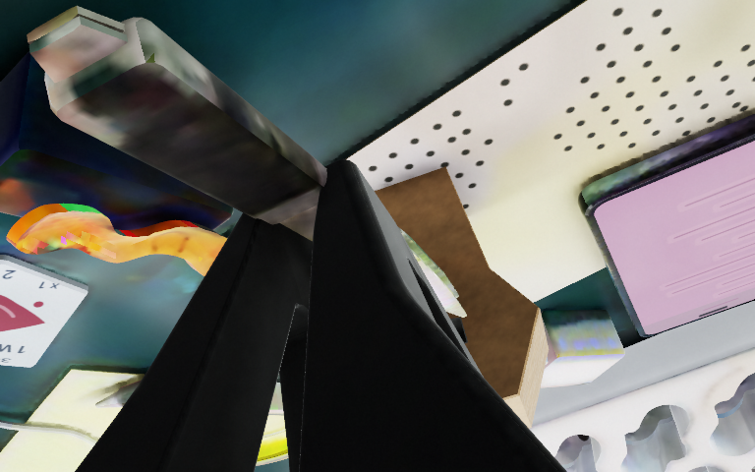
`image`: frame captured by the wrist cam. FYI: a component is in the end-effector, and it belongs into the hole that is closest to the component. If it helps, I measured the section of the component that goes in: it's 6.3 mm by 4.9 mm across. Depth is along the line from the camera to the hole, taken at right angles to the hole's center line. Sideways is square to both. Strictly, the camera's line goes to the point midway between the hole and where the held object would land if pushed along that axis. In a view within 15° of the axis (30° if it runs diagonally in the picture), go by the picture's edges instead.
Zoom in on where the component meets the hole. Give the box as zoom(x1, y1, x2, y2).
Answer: zoom(380, 210, 570, 400)
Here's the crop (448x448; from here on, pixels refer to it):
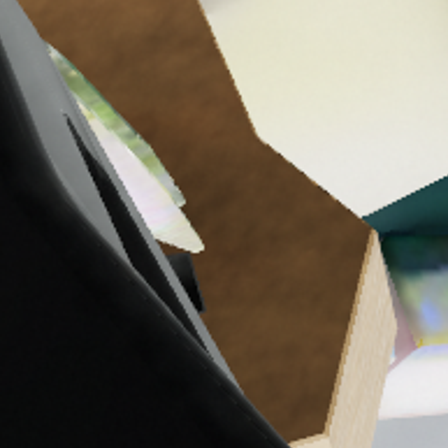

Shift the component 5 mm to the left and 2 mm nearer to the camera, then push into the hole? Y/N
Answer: No. Swing the component's back end 7° to the right and 14° further from the camera, pivoting on its leading end. Turn it 4° clockwise, as seen from its back end. Then make that move, and guide it straight in.
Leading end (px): (189, 224)
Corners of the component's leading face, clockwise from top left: (172, 201), (184, 196), (205, 248), (193, 253)
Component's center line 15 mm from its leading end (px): (161, 205)
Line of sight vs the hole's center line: 24°
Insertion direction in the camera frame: [0.29, 0.49, 0.83]
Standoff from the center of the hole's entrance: 9 mm
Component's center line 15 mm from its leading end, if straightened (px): (162, 166)
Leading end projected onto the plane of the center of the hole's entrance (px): (203, 256)
